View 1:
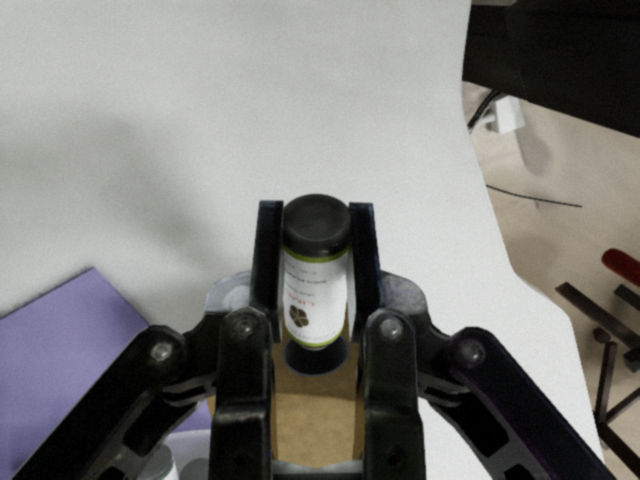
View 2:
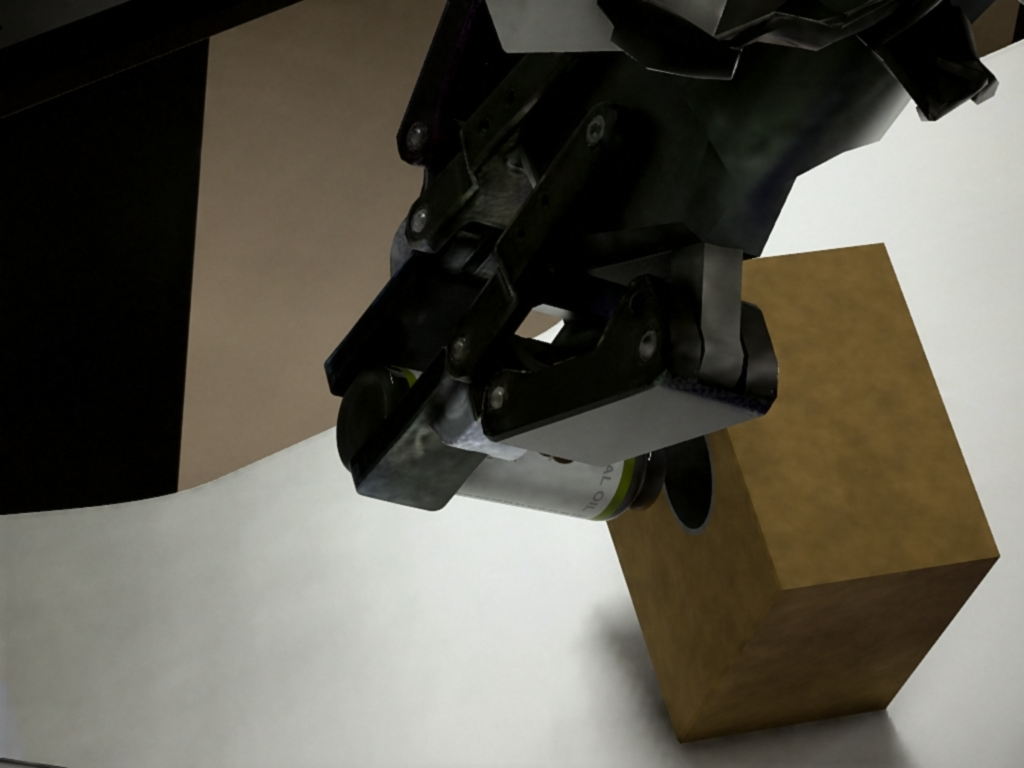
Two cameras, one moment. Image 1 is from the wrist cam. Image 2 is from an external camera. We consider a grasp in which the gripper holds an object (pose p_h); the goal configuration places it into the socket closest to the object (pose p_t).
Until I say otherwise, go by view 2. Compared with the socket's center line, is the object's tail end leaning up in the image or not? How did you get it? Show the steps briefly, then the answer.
Leading end at (644, 474)
50 mm back along its center line: (445, 435)
If it were straight, that would be at (424, 505)
The difference has a component of 66.2 px up in the image
At about 4.82 px/mm, that's 66.2 / 4.82 = 13.7 mm
Its tail end leans asin(13.7 / 50) = 16° that way, so its leading end points down in the image
=> Yes
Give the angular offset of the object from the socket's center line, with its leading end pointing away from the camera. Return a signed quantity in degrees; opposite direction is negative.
+13
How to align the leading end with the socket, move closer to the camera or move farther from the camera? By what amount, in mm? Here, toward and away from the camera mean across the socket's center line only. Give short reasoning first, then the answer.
View 2: leading end at (644, 474), socket at (686, 466)
View 1: leading end at (314, 333), socket at (315, 351)
Let g be the gap along the axis, d the offset away from view 2's camera, and s the offset downward in view 2
s ≈ 0.3 mm
In view 2 it looks 8.9 mm out along the axis: 0.92 g + 0.38 d = 8.9
In view 1 it looks 0.1 mm across the axis (right is positive): 0.67 d - 0.74 s = 0.1
Solving: g = 9.5 mm, d = 0.5 mm
=> 0.5 mm closer
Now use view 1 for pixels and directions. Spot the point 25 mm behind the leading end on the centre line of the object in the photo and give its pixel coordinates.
(314, 300)
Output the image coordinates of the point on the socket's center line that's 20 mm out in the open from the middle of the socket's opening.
(311, 314)
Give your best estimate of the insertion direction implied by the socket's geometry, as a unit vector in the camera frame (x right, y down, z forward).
[0.07, 0.87, 0.49]
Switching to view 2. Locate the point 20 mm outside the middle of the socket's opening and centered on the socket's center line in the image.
(599, 478)
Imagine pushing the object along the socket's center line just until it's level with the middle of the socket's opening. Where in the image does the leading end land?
(685, 468)
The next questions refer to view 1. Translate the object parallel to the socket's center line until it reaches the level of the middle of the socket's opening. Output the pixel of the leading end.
(315, 350)
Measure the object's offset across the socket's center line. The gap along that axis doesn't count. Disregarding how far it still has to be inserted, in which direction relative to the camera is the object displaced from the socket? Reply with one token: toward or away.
away
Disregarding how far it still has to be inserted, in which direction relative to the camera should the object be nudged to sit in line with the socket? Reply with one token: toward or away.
toward
